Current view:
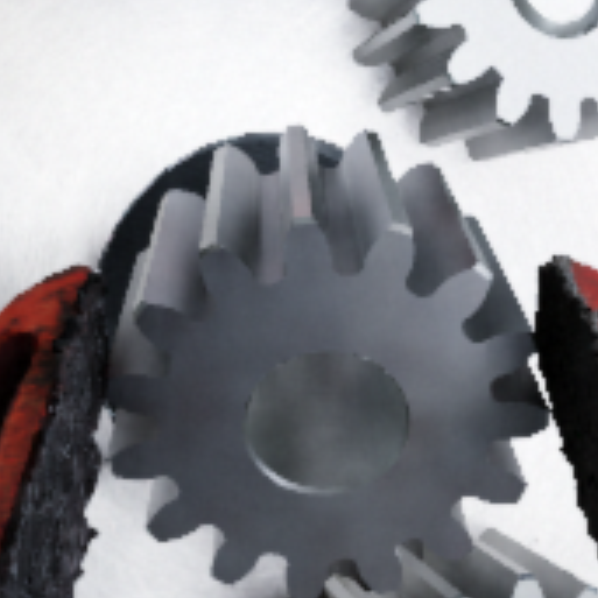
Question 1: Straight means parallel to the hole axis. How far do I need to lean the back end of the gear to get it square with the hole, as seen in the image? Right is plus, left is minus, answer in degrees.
12°
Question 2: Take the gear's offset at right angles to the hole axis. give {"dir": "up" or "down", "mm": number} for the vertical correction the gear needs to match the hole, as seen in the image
{"dir": "down", "mm": 4.1}
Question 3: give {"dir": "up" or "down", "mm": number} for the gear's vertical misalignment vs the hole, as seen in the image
{"dir": "up", "mm": 4.1}
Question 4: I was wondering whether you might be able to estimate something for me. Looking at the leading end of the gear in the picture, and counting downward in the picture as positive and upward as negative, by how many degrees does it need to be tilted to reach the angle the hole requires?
+28°
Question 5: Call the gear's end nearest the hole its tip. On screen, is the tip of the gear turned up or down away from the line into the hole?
up
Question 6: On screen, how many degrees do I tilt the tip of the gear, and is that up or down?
28°, down
